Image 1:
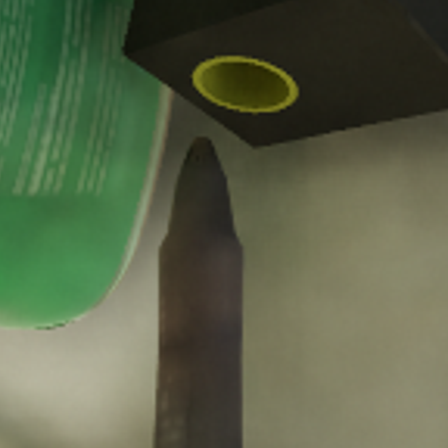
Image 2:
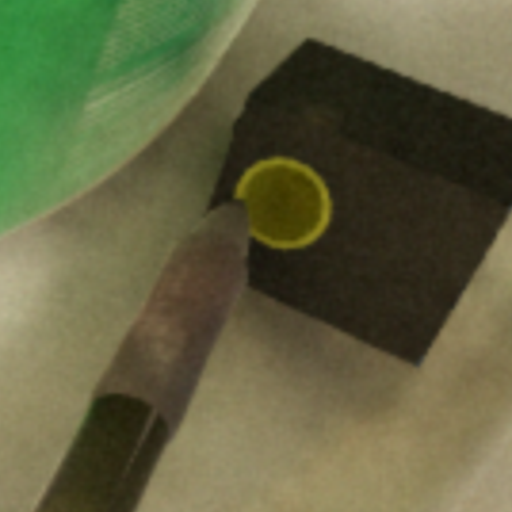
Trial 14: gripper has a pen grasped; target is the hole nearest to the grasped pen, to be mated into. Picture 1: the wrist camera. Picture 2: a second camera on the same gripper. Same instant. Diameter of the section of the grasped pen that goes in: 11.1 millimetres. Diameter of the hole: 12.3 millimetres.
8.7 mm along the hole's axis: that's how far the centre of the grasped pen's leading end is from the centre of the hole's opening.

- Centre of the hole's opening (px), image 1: (244,85)
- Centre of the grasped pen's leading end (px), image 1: (201,141)
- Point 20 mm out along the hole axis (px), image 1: (221,217)
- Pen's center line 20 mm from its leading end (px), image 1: (201,280)
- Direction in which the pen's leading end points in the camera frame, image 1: [0.04, -0.97, 0.25]
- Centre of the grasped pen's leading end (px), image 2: (238,205)
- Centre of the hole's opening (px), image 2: (281,204)
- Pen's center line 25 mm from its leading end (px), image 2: (186,308)
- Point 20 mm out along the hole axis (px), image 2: (234,262)
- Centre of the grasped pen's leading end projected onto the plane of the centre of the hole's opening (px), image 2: (258,182)
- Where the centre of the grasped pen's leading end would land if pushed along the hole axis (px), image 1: (212,86)
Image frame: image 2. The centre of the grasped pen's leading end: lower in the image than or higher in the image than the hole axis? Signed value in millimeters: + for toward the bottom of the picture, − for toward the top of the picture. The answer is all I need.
-2.6
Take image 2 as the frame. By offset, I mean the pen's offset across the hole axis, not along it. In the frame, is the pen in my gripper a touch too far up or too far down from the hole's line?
up
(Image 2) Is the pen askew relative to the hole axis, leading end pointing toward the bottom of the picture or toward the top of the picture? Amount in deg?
7° up
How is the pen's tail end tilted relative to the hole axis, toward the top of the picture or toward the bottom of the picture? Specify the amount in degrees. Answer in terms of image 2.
7° down
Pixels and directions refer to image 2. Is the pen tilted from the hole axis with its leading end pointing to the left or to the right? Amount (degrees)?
6° left
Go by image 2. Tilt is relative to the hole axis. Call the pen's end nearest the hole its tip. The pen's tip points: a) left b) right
a
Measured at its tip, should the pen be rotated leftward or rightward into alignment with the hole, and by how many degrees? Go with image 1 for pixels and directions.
Rightward, 9°
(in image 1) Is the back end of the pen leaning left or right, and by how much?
Right, 9°
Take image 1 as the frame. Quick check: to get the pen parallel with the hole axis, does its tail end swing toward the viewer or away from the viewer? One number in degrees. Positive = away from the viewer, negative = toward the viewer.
1
